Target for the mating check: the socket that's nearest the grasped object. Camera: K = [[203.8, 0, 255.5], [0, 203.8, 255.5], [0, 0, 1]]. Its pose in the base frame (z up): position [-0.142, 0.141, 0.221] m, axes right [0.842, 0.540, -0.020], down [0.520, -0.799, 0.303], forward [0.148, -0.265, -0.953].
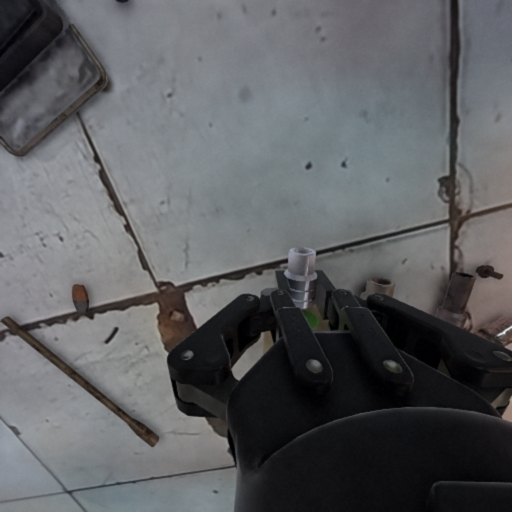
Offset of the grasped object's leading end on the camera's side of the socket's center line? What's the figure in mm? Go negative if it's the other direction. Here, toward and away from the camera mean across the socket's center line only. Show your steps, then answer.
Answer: Leading end at (298, 300), socket at (302, 318)
Gap along the axis ≈ 19.4 mm
Pushed straight in, it lands at (297, 321)
Its miss has a component of 2.9 px towards the camera
Scale that way ≈ 0.69 px/mm
Offset = 2.9 / 0.69 = 4.2 mm
So: 4.2

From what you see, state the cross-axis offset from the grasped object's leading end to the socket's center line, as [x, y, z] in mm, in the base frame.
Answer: [4.0, 2.6, -3.2]

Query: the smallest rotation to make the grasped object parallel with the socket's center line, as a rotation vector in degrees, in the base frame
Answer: [0, 0, 0]

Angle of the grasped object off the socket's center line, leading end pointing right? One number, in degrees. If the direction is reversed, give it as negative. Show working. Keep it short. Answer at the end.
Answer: Leading end at (298, 300)
30 mm back along its center line: (301, 266)
If it were straight, that would be at (301, 265)
The difference has a component of 0.2 px left
At about 1.33 px/mm, that's 0.2 / 1.33 = 0.2 mm
Its rear end leans asin(0.2 / 30) = 0° that way
So: 0

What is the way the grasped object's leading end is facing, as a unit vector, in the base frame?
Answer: [0.54, -0.84, 0.00]
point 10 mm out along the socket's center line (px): (302, 308)
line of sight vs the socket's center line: 56°
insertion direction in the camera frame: [0.00, 0.95, 0.30]
